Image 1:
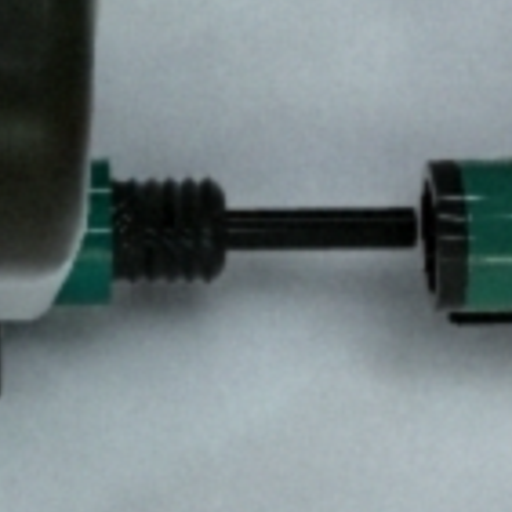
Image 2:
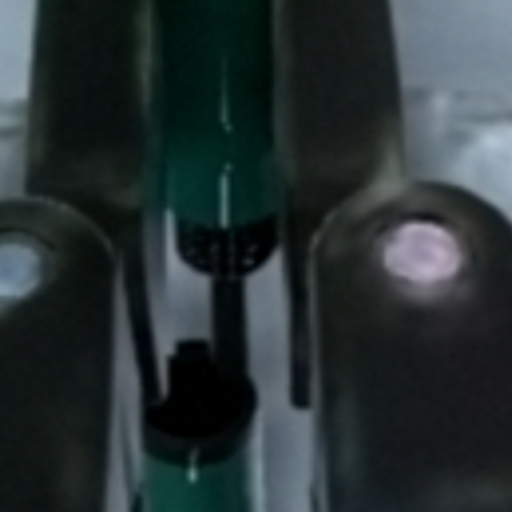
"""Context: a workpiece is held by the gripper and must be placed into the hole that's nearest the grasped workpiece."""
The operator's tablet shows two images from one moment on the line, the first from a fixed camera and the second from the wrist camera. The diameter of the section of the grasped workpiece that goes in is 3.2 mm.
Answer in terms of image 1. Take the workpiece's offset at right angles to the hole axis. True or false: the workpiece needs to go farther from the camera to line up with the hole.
False

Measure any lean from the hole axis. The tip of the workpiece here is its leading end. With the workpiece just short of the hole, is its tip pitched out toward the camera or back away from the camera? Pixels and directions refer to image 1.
Back away from the camera

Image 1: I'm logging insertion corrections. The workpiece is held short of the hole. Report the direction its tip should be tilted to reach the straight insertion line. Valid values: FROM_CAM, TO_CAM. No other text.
TO_CAM

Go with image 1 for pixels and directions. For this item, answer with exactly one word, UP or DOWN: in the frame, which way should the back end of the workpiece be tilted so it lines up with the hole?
DOWN

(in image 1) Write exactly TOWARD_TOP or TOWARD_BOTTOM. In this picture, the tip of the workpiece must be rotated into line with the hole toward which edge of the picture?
TOWARD_TOP

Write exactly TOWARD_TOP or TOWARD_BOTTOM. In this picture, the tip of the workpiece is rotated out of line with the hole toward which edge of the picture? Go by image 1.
TOWARD_BOTTOM

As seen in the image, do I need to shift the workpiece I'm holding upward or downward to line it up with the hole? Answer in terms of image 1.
downward
